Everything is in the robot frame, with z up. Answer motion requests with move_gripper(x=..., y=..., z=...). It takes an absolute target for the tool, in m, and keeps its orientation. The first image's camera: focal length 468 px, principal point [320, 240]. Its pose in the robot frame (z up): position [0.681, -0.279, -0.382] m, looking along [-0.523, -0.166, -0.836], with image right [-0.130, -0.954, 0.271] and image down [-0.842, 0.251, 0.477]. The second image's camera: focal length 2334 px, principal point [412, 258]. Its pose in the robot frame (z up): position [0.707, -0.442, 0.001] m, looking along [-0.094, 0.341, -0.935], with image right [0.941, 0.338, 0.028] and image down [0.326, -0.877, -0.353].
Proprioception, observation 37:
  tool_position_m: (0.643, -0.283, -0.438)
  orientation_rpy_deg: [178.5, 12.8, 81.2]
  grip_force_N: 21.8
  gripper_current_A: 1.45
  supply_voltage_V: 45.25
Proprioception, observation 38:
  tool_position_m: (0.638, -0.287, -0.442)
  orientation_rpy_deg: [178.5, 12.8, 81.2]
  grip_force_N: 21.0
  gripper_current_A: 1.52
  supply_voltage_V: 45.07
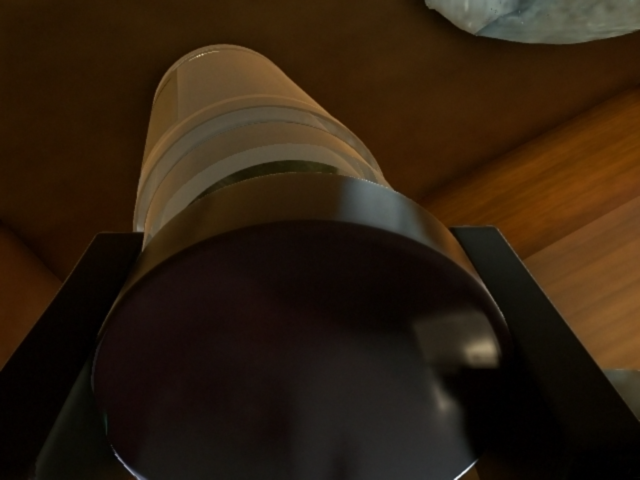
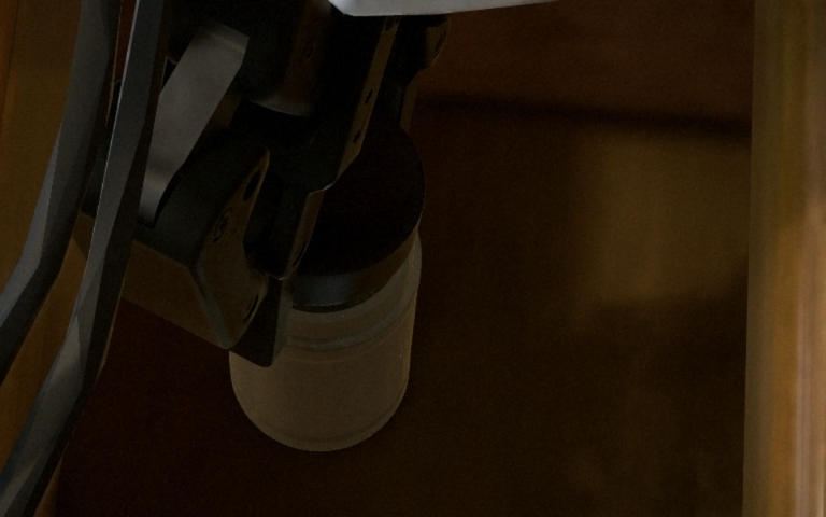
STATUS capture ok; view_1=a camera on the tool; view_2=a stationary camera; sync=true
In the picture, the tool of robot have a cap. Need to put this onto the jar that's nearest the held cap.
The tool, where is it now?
(0.638, -0.287, -0.442)
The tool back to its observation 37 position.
move_gripper(x=0.643, y=-0.283, z=-0.438)
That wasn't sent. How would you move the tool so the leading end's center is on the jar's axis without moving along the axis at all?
move_gripper(x=0.641, y=-0.287, z=-0.442)
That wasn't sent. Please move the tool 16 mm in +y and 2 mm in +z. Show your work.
Now at (0.638, -0.287, -0.442)
Move by (0.000, 0.016, 0.002)
x: 0.638 + 0.000 = 0.638
y: -0.287 + 0.016 = -0.271
z: -0.442 + 0.002 = -0.440
=> move_gripper(x=0.638, y=-0.271, z=-0.440)
